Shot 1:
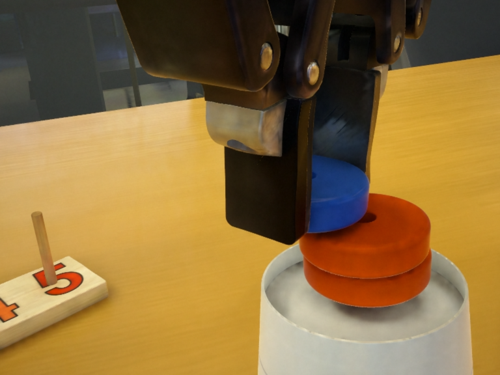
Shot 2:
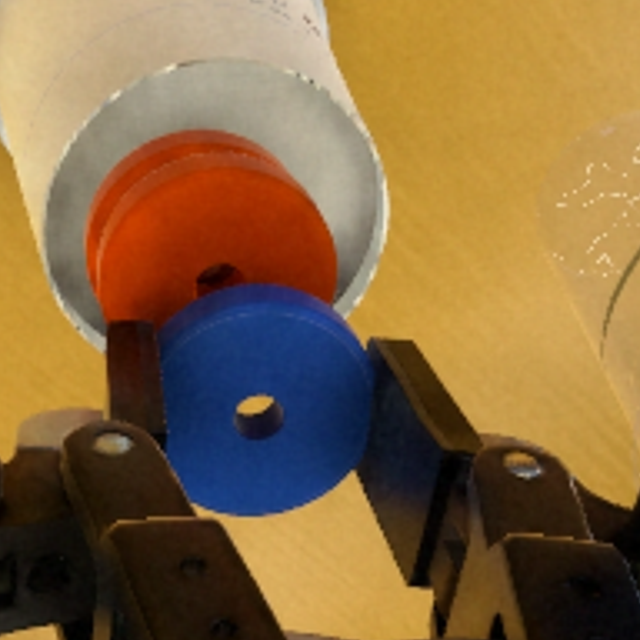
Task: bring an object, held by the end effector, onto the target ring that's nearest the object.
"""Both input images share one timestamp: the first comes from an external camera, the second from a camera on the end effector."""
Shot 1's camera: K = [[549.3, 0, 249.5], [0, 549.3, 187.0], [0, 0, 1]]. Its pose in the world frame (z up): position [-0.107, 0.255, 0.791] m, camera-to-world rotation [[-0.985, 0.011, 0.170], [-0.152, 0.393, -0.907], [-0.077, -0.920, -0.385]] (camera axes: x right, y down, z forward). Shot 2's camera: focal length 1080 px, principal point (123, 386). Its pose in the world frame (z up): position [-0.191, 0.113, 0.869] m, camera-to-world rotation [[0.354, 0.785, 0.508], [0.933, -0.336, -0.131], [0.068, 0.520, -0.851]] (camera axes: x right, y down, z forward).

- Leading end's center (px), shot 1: (302, 205)
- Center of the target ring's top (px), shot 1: (362, 216)
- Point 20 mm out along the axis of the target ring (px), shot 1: (363, 150)
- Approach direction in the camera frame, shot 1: [0.08, 0.92, 0.39]
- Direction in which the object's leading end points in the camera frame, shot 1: [-0.01, 0.92, 0.39]
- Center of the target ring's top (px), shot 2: (220, 287)
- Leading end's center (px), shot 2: (250, 389)
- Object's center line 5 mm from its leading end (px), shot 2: (254, 403)
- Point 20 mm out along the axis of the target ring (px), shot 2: (240, 351)
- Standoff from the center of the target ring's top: 3.1 mm
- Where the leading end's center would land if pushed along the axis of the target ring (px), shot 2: (247, 379)
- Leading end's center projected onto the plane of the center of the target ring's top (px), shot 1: (302, 214)
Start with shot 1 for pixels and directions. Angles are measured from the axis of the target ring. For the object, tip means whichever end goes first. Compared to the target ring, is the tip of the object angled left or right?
Left.
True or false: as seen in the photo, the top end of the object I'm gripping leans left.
False
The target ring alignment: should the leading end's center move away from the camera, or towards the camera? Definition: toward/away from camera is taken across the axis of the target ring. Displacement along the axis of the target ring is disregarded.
Towards
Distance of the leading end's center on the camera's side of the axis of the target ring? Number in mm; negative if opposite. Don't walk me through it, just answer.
-1.5
